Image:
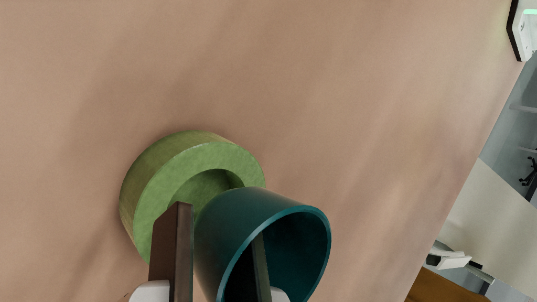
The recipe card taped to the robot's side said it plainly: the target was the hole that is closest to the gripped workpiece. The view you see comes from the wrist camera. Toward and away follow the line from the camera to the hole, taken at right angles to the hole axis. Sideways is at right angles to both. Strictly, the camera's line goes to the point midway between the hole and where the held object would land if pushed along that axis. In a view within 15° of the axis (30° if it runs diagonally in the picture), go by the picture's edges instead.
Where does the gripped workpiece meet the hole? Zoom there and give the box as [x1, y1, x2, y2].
[30, 32, 300, 302]
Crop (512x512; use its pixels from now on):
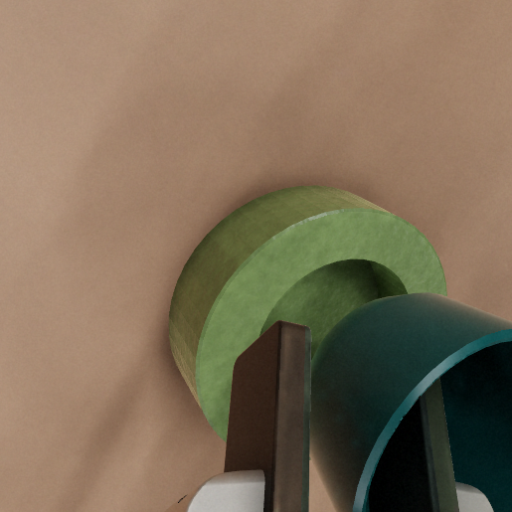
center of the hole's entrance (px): [340, 340]
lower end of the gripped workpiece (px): [377, 368]
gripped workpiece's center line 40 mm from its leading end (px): [466, 449]
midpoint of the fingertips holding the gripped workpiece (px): [340, 356]
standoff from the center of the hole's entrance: 38.2 mm
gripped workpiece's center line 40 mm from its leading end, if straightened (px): [465, 448]
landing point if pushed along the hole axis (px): [317, 314]
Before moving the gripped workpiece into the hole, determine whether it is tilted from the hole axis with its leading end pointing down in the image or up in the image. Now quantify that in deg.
0°
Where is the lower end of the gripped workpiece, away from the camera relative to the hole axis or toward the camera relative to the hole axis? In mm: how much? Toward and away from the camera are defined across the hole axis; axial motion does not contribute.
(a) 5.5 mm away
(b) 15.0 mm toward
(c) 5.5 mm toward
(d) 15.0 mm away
b
